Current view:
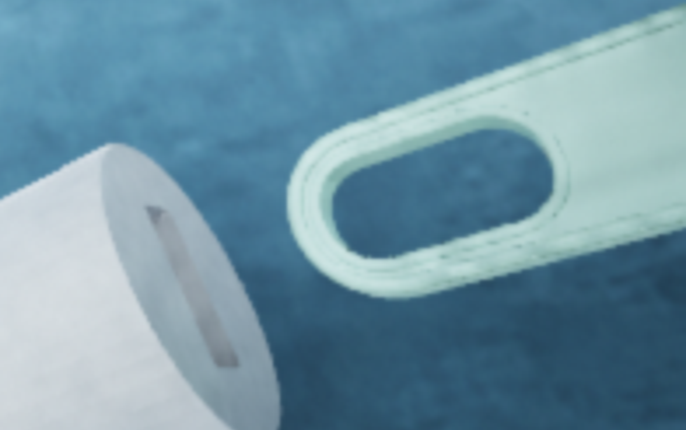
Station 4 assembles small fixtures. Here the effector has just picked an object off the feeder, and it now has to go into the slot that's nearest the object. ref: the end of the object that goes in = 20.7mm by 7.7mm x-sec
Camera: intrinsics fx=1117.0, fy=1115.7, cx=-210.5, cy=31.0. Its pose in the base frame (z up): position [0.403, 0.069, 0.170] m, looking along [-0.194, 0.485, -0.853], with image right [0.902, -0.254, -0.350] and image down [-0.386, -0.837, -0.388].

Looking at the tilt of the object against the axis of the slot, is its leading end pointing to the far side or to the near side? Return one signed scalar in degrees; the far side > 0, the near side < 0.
-3
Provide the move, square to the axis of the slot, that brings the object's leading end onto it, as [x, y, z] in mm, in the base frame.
[0.1, -0.3, -0.2]
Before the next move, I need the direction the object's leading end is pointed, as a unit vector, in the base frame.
[-0.96, 0.10, -0.27]
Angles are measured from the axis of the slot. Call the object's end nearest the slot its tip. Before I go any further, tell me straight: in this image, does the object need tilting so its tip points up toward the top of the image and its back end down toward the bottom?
No
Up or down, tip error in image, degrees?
Up 7°
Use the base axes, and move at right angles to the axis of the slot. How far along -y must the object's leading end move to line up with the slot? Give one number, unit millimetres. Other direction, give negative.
0.3
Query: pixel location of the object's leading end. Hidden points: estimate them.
(298, 235)
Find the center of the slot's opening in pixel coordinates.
(191, 284)
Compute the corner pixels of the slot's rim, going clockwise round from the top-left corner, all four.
(142, 203), (170, 210), (242, 368), (216, 367)
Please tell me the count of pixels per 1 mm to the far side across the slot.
2.5
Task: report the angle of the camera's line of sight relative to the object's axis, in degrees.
81°
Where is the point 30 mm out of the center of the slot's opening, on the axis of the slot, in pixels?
(421, 184)
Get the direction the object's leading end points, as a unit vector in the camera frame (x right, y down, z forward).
[-0.79, 0.39, 0.47]
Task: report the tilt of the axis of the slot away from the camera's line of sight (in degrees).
72°
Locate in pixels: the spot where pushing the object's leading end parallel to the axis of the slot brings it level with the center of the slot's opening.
(190, 282)
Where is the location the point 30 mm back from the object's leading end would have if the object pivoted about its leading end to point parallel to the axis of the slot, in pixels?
(553, 123)
